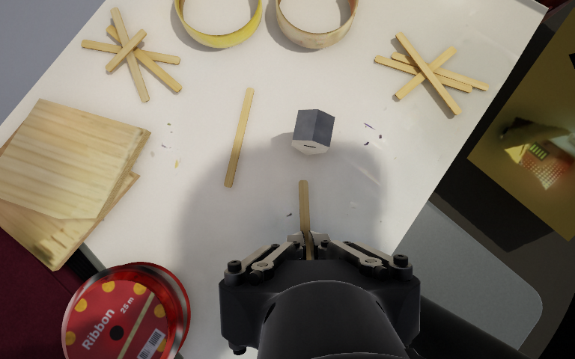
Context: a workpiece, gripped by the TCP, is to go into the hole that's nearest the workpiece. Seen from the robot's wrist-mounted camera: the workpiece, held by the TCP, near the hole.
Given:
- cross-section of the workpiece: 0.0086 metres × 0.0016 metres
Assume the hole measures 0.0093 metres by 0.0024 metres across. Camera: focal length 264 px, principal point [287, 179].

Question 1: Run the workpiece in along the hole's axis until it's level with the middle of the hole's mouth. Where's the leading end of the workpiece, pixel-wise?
[309, 145]
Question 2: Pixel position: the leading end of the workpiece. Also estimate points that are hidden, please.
[303, 180]
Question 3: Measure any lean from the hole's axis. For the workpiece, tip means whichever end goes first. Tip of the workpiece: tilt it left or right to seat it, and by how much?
Right by 13.4°
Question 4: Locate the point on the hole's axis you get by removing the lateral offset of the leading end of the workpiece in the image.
[303, 180]
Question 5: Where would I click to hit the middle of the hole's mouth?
[309, 146]
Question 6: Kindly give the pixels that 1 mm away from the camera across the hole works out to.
0.3
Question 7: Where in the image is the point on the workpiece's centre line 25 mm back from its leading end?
[304, 207]
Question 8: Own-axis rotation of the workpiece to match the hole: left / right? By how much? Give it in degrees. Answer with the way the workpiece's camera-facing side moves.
Unclear from this view: probably between 19.0° left and 31.0° right. A closer look or another angle would help.
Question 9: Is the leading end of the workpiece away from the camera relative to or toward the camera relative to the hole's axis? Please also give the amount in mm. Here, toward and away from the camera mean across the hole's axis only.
Unclear from this view: somewhere between 11.0 mm toward and 4.0 mm away. A closer look or another angle would help.
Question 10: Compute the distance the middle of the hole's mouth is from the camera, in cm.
25.2 cm
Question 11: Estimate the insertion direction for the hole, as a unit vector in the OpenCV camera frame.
[0.20, -0.97, 0.14]
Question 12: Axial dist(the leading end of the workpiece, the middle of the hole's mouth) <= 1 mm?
no
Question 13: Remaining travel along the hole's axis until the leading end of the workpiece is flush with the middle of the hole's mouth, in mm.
33.2 mm
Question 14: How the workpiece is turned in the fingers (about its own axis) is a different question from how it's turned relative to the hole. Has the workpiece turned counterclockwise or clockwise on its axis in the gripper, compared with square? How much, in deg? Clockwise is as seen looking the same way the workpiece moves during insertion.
Hard to tell from this view: somewhere between 23.0° clockwise and 26.0° counterclockwise. I'd look again from closer, or from another side.
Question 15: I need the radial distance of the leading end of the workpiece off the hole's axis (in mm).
2.7
